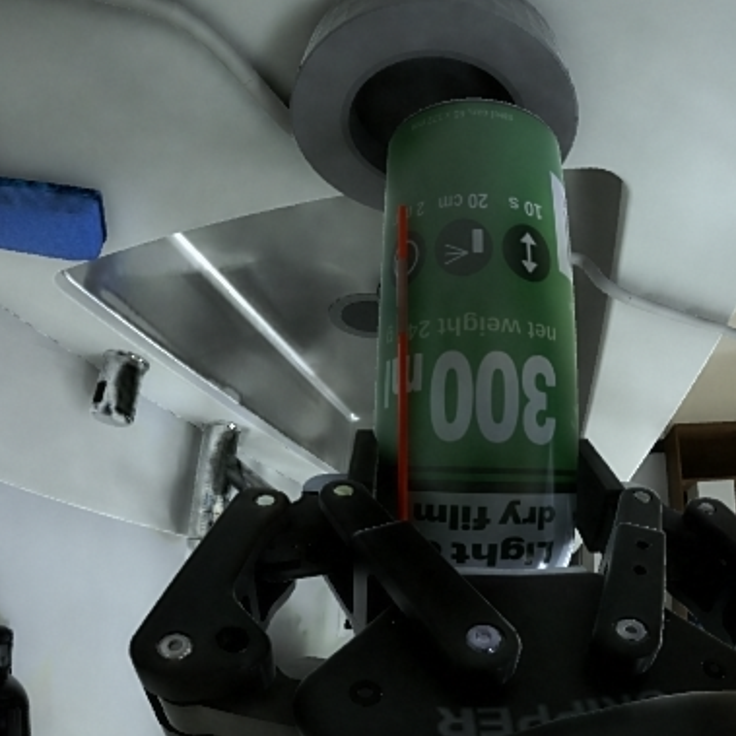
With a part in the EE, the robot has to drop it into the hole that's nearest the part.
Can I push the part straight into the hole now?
Not yet. Swing the part's tail end 13.2 degrees closer to the camera, pivoting on its leading end. Move the part 15.3 mm left and 4.8 mm closer to the camera. Then guide it straight in.
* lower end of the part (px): [473, 150]
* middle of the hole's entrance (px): [433, 127]
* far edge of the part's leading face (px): [471, 192]
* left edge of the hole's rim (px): [349, 130]
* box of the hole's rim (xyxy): [348, 56, 518, 186]
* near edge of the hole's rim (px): [429, 56]
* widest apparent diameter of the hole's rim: 171 px
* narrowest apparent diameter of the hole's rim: 129 px
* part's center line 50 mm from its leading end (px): [476, 264]
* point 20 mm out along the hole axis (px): [432, 159]
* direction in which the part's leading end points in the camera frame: [0.04, -0.99, 0.13]
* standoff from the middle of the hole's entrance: 8.6 mm
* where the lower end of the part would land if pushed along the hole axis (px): [472, 136]
